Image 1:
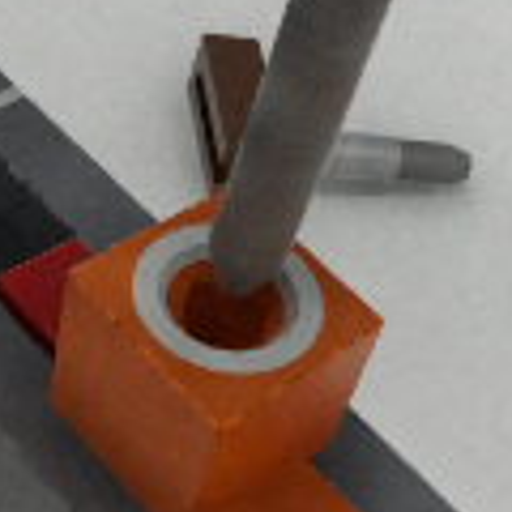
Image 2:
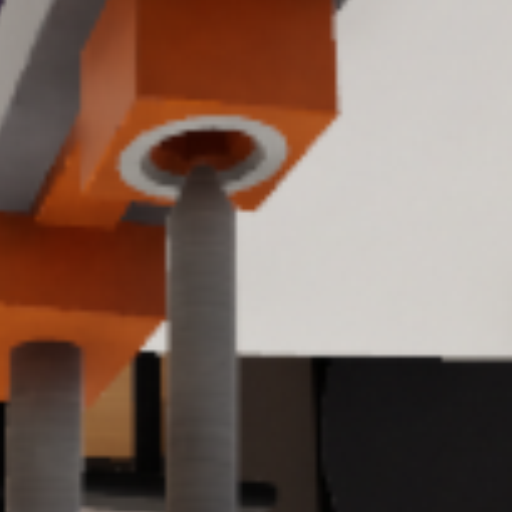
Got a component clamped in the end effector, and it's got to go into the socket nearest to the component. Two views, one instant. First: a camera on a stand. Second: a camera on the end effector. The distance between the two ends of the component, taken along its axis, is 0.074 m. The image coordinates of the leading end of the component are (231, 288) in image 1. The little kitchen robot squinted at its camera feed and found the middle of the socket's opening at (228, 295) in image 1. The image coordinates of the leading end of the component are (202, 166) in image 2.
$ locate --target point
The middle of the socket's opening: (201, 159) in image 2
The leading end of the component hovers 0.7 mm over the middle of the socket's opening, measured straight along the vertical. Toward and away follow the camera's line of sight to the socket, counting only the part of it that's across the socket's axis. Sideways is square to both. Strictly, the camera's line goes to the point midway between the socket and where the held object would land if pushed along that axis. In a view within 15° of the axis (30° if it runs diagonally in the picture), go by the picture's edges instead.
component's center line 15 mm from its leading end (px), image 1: (283, 153)
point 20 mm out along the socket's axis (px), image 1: (283, 97)
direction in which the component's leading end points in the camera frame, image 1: [-0.12, 0.65, 0.75]
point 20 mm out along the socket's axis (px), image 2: (204, 354)
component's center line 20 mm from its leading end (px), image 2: (201, 367)
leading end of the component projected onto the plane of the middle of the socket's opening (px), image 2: (201, 160)
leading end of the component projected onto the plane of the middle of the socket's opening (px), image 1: (229, 294)

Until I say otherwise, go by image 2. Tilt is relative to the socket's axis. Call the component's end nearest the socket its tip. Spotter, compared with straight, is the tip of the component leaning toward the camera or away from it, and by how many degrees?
Toward the camera, 4°

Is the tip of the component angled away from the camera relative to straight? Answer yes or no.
no

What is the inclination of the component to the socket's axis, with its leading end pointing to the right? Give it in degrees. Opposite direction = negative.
1
